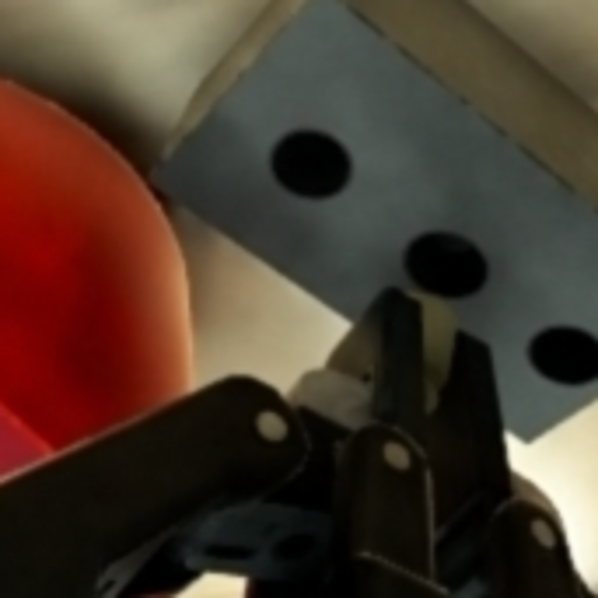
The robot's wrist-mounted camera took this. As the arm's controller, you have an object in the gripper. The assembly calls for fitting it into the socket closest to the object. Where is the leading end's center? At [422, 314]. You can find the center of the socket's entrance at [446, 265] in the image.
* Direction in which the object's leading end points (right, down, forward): [0.19, -0.67, 0.72]
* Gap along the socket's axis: 6.2 mm
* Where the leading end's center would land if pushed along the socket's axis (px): [425, 291]
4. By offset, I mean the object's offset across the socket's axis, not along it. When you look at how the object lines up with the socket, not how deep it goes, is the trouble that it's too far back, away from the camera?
Yes
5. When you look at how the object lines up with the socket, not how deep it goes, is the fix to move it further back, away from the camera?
No
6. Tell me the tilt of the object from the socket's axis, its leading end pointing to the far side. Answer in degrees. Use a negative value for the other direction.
-8
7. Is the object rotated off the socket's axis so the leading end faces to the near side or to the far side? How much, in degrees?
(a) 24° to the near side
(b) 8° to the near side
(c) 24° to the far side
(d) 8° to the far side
b
